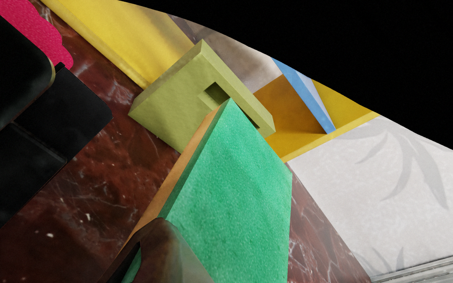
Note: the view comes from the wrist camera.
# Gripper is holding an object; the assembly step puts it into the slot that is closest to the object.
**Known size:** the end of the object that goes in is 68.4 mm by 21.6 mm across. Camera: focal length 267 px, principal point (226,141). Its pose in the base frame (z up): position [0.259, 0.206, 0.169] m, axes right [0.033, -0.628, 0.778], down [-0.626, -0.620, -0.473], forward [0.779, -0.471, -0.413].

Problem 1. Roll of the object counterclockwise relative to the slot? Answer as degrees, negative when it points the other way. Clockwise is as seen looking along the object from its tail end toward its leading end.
1
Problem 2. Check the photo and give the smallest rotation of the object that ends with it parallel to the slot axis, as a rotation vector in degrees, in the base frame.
[-1, 6, 15]
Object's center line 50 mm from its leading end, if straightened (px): (258,208)
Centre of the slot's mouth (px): (230,112)
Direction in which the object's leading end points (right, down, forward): [0.23, -0.55, 0.80]
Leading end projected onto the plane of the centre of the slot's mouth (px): (243,83)
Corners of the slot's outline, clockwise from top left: (196,95), (215,81), (260,127), (242,138)
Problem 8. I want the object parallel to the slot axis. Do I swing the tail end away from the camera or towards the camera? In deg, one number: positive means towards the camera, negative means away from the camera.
-9
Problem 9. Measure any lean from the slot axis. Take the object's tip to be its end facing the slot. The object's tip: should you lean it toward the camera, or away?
toward
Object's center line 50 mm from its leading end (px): (235,198)
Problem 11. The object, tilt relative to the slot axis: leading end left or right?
Right
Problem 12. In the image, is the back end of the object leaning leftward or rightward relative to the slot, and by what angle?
Leftward, 14°
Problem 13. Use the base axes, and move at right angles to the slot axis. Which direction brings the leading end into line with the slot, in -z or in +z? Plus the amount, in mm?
-z, 28.7 mm
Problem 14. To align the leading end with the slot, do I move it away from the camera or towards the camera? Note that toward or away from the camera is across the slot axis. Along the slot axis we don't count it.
Away
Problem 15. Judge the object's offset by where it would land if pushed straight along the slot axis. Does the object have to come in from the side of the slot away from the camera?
No
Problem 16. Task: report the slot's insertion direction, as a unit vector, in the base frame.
[1.00, 0.08, 0.00]
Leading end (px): (250,144)
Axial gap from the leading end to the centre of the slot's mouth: 79.6 mm
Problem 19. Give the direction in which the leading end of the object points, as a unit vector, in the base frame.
[0.98, -0.19, 0.11]
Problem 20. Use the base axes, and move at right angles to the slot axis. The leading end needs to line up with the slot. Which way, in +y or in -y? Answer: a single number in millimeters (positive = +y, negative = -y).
-17.5
